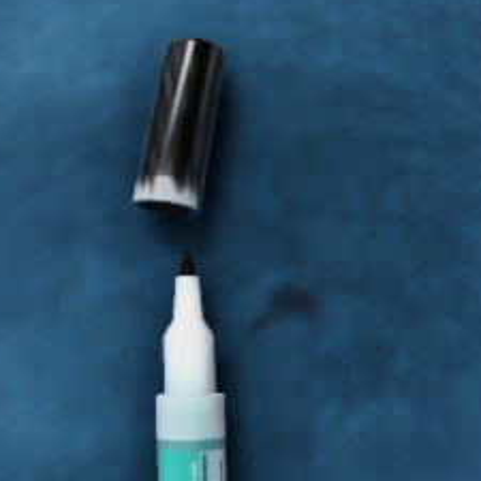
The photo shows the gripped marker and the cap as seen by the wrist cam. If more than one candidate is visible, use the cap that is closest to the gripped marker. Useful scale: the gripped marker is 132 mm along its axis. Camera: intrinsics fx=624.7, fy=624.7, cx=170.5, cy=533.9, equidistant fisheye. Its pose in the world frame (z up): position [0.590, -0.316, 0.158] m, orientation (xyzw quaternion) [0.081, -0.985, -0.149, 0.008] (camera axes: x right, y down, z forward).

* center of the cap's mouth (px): (166, 208)
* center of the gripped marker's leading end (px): (186, 253)
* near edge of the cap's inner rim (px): (166, 203)
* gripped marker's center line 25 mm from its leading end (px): (189, 356)
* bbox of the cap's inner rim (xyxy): [140, 201, 192, 215]
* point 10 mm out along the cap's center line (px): (159, 248)
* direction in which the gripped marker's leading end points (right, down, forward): [-0.03, -0.97, -0.25]
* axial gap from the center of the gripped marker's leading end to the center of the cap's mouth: 10 mm
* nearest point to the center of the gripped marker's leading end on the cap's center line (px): (159, 248)
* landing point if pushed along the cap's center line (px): (193, 213)

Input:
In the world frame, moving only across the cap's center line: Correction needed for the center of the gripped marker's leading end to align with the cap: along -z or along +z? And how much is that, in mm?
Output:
Hard to tell from this view: somewhere between 2 mm -z and 8 mm +z. I'd look again from closer, or from another side.

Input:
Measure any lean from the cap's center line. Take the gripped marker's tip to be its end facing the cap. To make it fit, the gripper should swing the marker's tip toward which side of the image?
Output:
Right

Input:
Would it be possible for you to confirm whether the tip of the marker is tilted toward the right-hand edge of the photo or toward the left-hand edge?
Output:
It is tilted toward the left-hand edge.

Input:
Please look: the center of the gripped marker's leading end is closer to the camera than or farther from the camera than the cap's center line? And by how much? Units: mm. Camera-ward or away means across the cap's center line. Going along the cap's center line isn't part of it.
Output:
Unclear from this view: somewhere between 8 mm closer and 2 mm farther. I'd look again from closer, or from another side.

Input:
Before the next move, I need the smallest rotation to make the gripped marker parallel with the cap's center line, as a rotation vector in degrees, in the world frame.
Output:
[-3, 0, -11]

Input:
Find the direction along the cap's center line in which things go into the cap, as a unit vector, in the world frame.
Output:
[0.00, -1.00, 0.00]

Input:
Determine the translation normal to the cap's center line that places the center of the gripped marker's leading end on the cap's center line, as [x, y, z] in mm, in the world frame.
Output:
[6.5, 0.0, 0.0]

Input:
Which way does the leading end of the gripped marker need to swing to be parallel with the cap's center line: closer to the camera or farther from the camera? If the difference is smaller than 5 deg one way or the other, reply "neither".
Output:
neither
